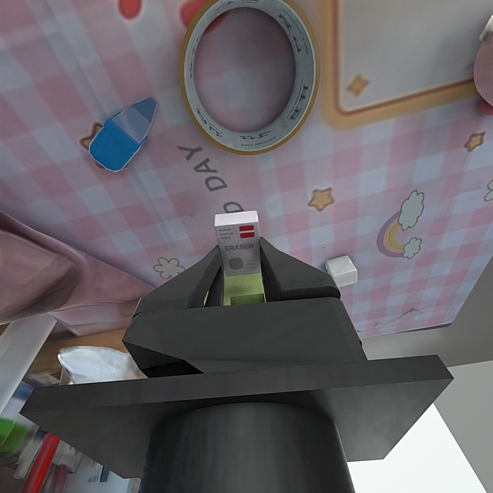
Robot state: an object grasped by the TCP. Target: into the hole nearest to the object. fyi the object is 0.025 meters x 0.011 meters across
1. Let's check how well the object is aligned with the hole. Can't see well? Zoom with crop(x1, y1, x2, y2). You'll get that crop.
crop(150, 220, 310, 380)
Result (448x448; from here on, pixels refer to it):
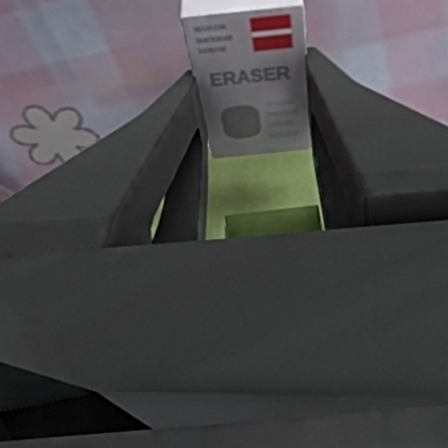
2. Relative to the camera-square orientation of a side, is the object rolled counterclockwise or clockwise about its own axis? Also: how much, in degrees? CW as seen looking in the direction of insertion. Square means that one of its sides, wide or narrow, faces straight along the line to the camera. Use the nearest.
3° clockwise
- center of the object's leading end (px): (260,138)
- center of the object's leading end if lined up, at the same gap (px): (261,147)
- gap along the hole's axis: 31.9 mm
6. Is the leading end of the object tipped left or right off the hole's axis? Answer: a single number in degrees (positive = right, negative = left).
0
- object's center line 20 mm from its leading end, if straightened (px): (252,77)
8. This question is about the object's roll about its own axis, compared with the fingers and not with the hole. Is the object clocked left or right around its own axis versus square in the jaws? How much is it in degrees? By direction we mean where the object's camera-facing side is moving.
1° right
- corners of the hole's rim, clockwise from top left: (224,215), (318,204), (324,241), (225,253)
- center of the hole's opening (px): (273,228)
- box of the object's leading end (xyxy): [211, 117, 312, 160]
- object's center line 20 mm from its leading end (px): (253,82)
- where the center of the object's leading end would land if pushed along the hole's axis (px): (272,218)
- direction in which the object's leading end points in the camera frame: [0.08, 0.71, 0.70]
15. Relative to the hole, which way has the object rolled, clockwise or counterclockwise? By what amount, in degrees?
1° clockwise
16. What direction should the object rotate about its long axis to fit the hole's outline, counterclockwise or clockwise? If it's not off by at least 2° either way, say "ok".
ok
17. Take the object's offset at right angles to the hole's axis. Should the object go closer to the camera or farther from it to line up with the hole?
Closer
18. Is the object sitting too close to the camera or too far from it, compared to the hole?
Too far
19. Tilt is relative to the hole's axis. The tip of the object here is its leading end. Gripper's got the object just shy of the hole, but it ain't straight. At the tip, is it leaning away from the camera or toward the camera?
Away
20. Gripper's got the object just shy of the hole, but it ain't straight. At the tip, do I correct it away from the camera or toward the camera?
Toward
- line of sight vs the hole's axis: 38°
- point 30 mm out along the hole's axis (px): (262,152)
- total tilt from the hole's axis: 6°
